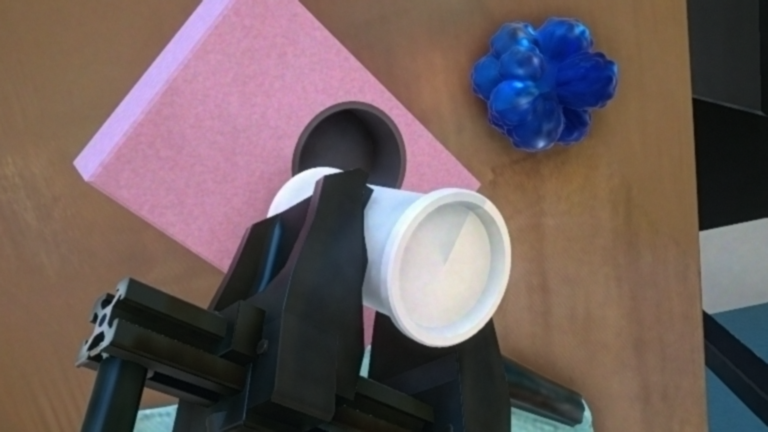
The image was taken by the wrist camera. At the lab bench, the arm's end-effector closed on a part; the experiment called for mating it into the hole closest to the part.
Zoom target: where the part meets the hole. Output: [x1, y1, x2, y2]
[80, 10, 470, 400]
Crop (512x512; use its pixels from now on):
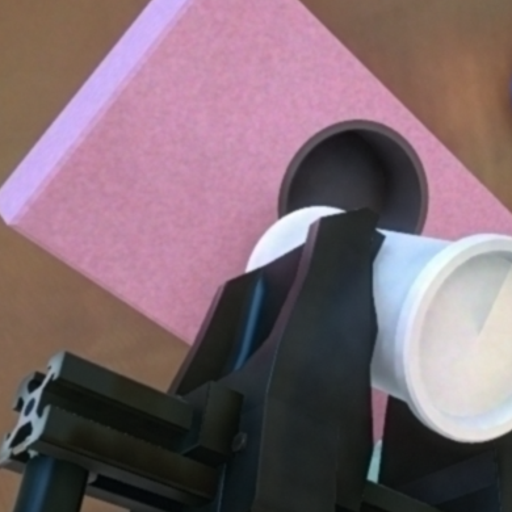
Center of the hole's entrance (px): [356, 204]
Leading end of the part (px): [316, 286]
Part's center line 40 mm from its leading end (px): [449, 327]
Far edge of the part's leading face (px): [377, 310]
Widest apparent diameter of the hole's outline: 151 px
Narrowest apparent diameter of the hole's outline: 132 px
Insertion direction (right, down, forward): [-0.49, -0.21, 0.84]
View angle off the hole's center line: 28.3°
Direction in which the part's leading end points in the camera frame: [-0.57, -0.14, 0.81]
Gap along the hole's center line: 12.9 mm
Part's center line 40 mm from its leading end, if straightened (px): [430, 349]
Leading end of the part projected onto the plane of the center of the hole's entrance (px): [288, 271]
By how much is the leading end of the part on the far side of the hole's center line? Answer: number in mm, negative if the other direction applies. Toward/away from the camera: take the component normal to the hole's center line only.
-8.0
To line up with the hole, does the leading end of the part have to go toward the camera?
No
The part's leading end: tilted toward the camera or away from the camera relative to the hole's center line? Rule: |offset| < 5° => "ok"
ok
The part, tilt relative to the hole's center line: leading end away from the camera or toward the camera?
Toward
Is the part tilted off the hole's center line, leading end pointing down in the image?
Yes
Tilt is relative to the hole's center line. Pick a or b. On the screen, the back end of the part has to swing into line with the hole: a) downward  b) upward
a
